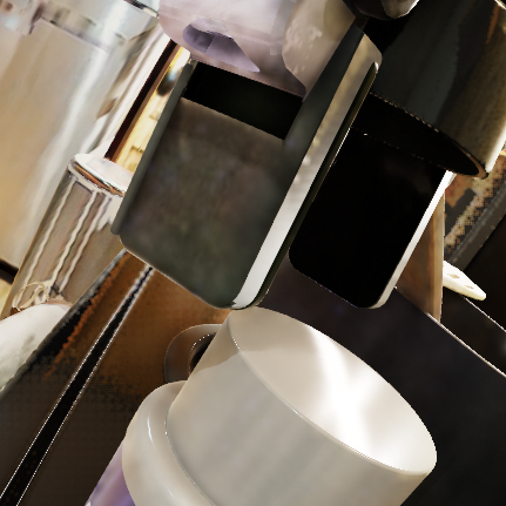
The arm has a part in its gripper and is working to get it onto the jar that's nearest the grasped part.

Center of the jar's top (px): (338, 381)
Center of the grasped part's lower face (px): (359, 114)
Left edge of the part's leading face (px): (234, 60)
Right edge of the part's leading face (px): (484, 180)
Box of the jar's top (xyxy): [227, 305, 438, 472]
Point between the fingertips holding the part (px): (266, 292)
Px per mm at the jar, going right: 6.5
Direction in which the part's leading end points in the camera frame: [-0.41, 0.84, 0.35]
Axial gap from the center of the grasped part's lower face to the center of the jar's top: 35.4 mm
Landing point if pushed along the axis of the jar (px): (245, 292)
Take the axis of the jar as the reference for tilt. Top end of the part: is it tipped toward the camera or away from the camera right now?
away
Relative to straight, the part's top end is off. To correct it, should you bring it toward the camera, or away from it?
toward
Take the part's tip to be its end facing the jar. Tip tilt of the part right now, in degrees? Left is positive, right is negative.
-7.1°
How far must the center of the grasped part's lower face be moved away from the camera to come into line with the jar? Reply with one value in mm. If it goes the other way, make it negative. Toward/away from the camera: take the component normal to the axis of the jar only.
-11.7
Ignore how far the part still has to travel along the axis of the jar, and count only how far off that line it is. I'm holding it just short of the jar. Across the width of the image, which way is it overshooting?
To the left.
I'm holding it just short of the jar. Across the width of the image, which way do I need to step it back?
To the right.
